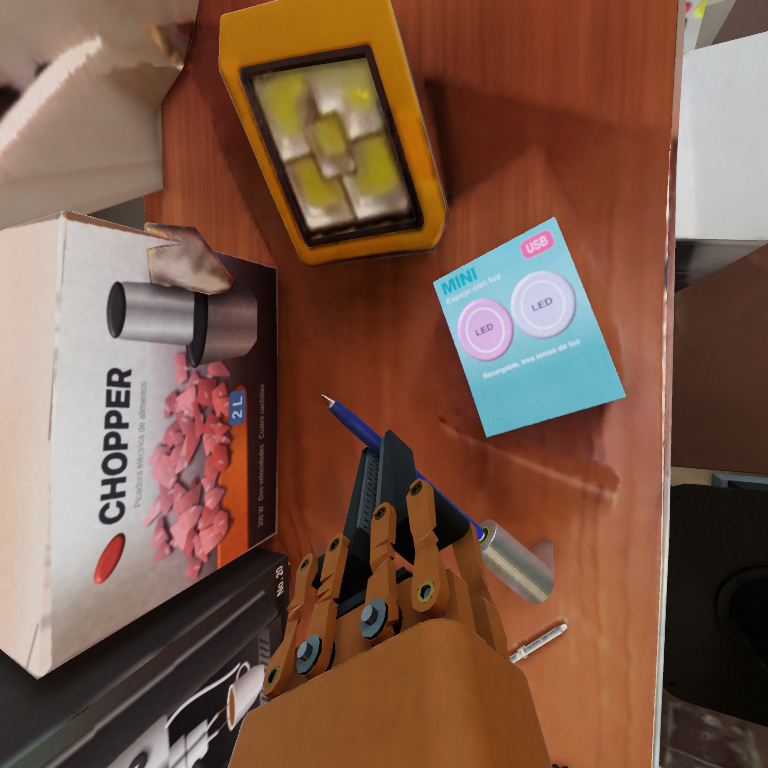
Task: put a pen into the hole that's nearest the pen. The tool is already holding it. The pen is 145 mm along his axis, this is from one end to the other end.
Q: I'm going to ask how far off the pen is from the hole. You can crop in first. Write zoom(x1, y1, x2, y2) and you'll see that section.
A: zoom(420, 490, 520, 590)
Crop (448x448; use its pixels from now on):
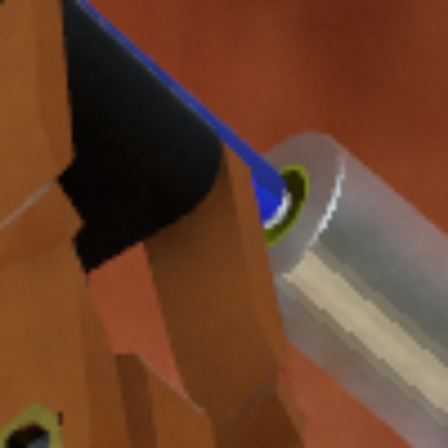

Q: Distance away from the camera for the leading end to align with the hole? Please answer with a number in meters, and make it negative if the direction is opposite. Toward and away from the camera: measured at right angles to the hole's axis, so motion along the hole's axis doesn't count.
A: 0.006

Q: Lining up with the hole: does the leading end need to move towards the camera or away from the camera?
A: away
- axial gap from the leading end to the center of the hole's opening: 0.003 m
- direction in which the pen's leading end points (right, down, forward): [0.70, 0.67, 0.26]
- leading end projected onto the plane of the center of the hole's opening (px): (288, 220)
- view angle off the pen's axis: 49 deg
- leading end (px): (271, 206)
